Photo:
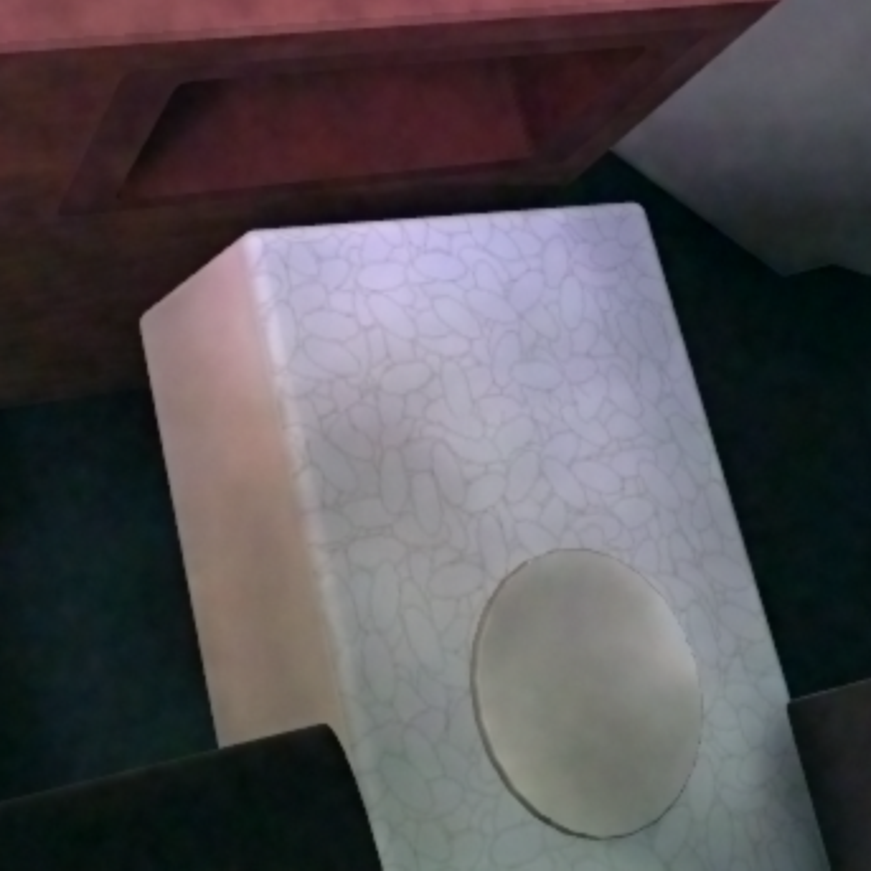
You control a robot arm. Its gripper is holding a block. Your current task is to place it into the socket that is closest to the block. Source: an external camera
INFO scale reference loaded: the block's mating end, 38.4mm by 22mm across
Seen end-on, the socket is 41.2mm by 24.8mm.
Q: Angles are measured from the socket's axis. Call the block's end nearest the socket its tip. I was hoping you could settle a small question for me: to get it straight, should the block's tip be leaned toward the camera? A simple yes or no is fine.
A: No
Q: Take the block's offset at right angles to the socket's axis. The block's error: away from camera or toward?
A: Away from the camera.
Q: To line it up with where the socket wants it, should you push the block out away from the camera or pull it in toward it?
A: Pull in
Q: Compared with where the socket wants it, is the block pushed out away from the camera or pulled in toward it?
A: Pushed out
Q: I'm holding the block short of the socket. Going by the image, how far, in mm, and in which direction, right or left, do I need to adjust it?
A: 1.4 mm, right
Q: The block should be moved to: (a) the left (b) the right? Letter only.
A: b
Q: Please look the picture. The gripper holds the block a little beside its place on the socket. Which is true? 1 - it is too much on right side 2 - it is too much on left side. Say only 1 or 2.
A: 2
